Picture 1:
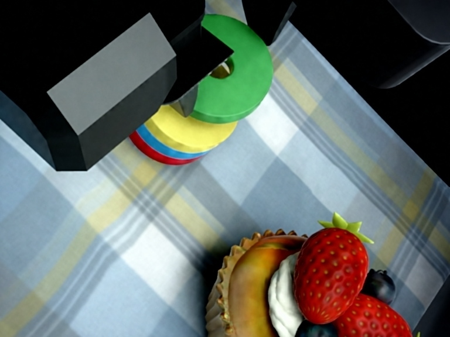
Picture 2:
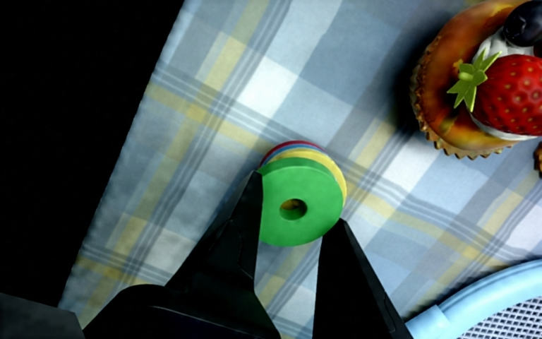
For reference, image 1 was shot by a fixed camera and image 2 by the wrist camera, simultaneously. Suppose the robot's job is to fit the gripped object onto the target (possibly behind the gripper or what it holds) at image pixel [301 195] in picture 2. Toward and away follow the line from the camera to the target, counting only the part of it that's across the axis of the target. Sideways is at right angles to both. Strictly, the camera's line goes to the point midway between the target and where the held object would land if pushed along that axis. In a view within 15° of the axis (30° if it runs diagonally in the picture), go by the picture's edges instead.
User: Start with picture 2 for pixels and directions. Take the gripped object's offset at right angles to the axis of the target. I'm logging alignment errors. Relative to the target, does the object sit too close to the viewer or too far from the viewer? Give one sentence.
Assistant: It sits too close to the viewer.
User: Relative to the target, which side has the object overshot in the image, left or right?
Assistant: Left
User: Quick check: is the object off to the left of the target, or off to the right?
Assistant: It's off to the left.
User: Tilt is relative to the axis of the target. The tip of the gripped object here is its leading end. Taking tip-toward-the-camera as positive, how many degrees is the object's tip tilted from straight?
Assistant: 15 degrees
